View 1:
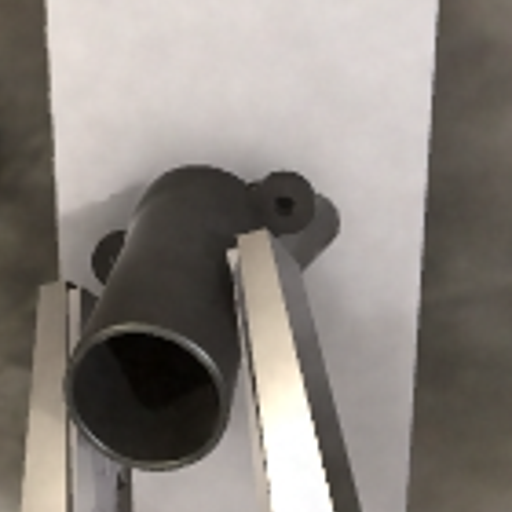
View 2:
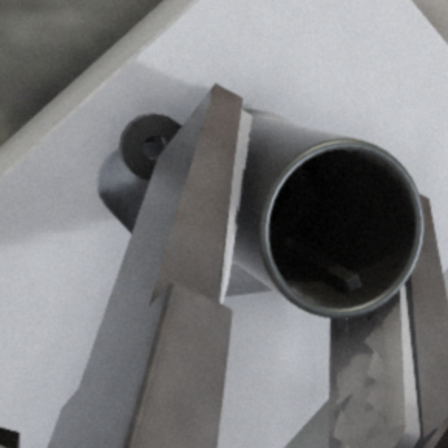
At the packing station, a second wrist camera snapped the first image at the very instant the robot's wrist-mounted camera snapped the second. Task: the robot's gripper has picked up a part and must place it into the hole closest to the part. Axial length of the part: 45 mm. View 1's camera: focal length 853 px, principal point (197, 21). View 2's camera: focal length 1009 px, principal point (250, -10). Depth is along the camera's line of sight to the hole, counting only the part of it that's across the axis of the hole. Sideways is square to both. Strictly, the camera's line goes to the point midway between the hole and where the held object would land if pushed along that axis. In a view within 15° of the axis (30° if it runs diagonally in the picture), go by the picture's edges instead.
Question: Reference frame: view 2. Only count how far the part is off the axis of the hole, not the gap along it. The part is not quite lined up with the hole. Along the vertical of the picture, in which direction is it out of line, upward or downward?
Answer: Upward
